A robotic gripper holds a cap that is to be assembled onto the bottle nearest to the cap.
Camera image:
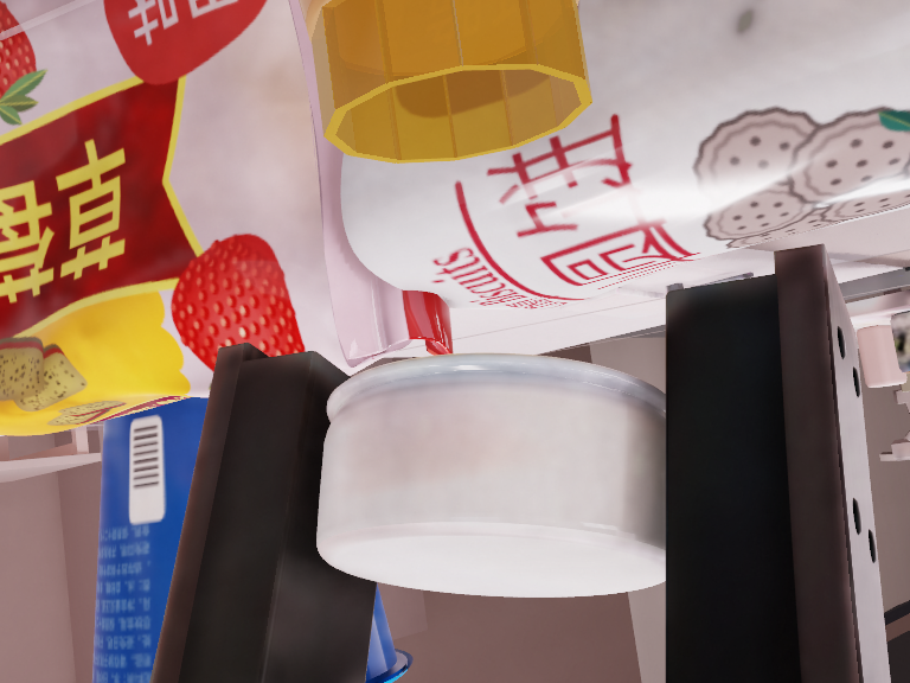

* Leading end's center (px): (502, 416)
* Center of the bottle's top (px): (459, 119)
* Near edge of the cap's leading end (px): (503, 350)
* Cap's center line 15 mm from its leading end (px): (497, 551)
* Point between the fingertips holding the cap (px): (514, 328)
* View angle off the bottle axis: 71°
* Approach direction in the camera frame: [-0.14, -0.98, 0.12]
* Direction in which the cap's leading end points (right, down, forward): [0.05, -0.92, 0.38]
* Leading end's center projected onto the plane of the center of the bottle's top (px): (456, 100)
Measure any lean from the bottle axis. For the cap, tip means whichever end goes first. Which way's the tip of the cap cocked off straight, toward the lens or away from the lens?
Away
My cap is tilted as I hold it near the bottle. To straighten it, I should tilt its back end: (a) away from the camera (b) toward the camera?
a
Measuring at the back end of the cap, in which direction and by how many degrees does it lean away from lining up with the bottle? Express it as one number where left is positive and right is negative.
+10°
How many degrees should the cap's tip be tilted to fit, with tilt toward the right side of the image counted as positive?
-10°
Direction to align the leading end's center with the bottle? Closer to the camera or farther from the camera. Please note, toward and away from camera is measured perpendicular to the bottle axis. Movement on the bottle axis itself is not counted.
Farther
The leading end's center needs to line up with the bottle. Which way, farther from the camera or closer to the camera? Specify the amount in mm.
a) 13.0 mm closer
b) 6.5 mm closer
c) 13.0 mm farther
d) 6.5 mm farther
d
